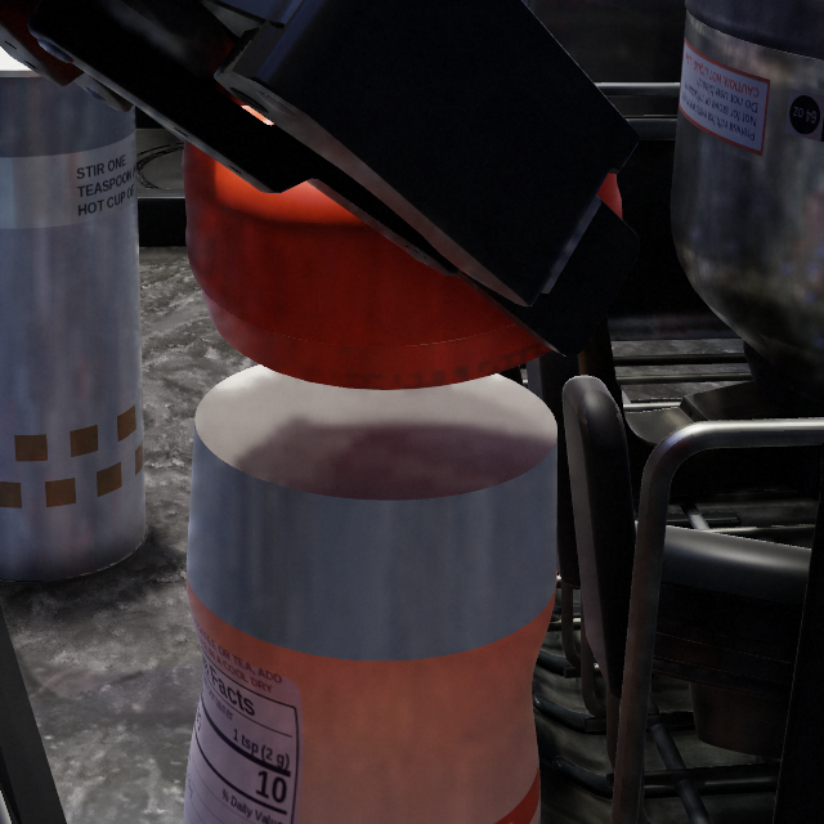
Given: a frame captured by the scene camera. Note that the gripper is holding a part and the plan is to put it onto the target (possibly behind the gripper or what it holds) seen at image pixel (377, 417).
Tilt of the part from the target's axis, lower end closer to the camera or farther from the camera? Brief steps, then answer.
If it were straight, the part would be seen about 70° from end-on
It's seen about 60° from end-on
Its top leans 70 - 60 = 10° closer to the camera, so its lower end points farther from the camera
So: Farther
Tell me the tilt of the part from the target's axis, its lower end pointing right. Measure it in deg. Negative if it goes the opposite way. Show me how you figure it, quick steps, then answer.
Lower end at (408, 276)
10 mm back along its center line: (404, 227)
If it were straight, that would be at (410, 222)
The difference has a component of 6.2 px left
At about 5.74 px/mm, that's 6.2 / 5.74 = 1.1 mm
Its top leans asin(1.1 / 10) = 6° that way, so its lower end points right
So: 6
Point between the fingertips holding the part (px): (463, 242)
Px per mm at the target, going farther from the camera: 2.2
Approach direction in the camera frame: [-0.04, 0.91, 0.41]
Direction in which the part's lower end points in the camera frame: [0.07, 0.82, 0.57]
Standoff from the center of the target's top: 27.6 mm
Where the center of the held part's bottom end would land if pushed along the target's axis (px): (403, 418)
